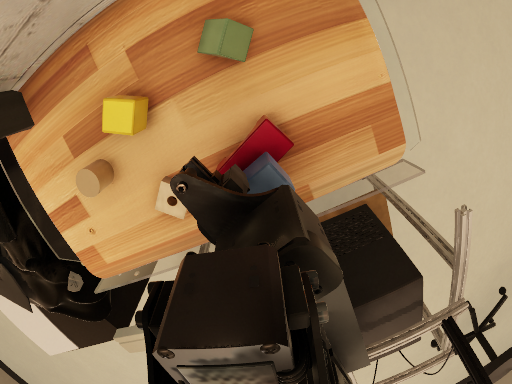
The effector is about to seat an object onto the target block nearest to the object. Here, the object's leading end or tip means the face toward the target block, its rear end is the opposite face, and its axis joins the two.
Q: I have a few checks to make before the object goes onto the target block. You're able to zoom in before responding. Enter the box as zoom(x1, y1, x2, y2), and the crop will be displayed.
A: zoom(140, 80, 330, 270)
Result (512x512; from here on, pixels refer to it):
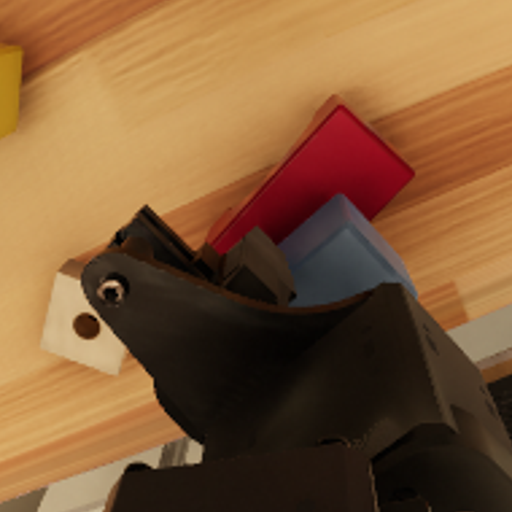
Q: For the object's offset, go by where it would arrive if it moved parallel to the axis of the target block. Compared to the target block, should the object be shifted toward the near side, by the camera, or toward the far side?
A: Toward the near side, 21 mm.
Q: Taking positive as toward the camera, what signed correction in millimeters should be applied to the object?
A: +21 mm
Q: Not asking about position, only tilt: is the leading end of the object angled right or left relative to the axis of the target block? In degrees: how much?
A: 2° left
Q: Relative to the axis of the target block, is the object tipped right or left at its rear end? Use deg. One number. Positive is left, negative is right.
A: -2
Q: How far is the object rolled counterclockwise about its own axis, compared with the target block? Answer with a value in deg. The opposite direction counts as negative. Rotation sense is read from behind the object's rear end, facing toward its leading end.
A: -6
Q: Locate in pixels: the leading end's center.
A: (292, 292)
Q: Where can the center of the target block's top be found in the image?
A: (304, 218)
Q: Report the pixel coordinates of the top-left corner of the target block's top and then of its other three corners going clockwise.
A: (339, 102), (418, 175), (273, 323), (194, 260)
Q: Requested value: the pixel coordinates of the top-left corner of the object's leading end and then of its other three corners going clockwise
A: (186, 325), (340, 189), (403, 259), (251, 384)
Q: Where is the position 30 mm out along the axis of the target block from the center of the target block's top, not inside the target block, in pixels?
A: (304, 254)
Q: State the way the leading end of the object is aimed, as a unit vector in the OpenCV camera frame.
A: [-0.04, -0.40, 0.92]
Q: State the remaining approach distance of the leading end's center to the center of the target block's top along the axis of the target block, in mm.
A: Unclear from this far: probably 0 to 8 mm. A closer look would help.
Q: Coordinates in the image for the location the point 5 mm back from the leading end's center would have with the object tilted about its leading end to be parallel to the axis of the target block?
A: (292, 299)
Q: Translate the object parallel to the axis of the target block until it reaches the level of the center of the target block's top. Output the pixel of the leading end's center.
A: (293, 289)
